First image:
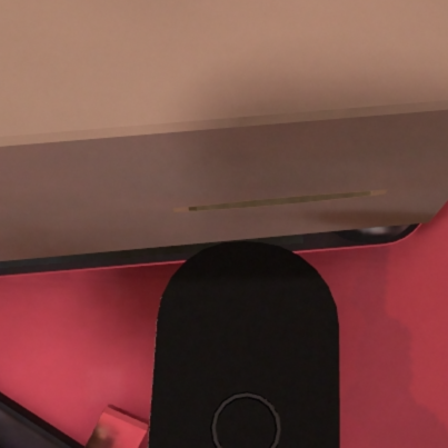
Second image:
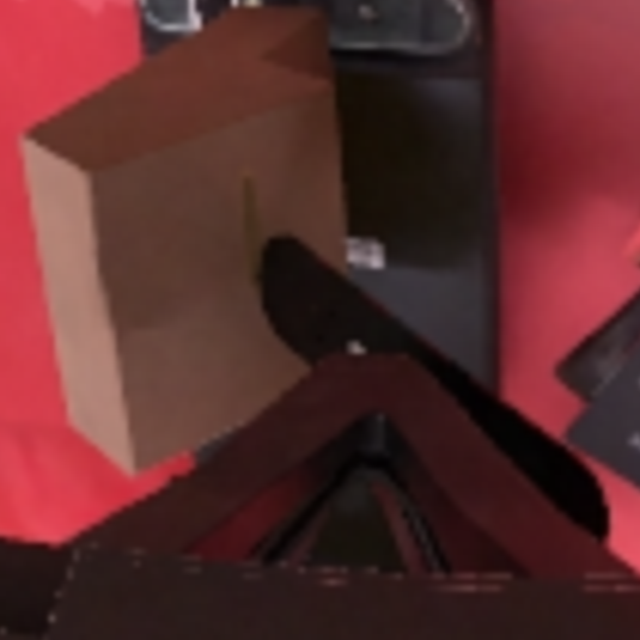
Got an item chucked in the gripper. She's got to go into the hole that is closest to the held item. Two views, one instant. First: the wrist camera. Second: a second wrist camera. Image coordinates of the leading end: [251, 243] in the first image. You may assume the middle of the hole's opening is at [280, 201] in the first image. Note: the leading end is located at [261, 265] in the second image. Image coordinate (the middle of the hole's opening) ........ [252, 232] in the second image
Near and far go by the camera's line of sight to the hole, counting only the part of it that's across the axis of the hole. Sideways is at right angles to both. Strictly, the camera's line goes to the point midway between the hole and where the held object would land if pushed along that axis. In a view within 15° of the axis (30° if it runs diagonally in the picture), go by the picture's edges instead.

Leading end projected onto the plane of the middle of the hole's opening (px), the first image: [247, 199]

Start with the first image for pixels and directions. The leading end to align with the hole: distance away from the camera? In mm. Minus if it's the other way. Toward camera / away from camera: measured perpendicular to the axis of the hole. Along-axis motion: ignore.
2.1

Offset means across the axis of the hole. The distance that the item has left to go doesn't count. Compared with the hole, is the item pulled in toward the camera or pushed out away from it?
Pulled in

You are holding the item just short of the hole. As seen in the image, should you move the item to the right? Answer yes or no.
Yes

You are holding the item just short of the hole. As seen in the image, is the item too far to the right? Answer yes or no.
No
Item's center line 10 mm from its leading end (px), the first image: [248, 344]
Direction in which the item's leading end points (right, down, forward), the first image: [0.02, -0.92, 0.40]

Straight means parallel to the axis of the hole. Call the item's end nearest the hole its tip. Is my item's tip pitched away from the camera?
Yes.

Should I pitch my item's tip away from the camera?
No.
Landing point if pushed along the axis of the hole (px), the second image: [244, 256]
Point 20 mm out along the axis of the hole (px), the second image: [337, 275]
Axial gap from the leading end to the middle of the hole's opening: 4.4 mm

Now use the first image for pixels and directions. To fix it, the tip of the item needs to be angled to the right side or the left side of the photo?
It needs to be angled to the left side.
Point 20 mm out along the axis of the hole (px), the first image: [301, 402]
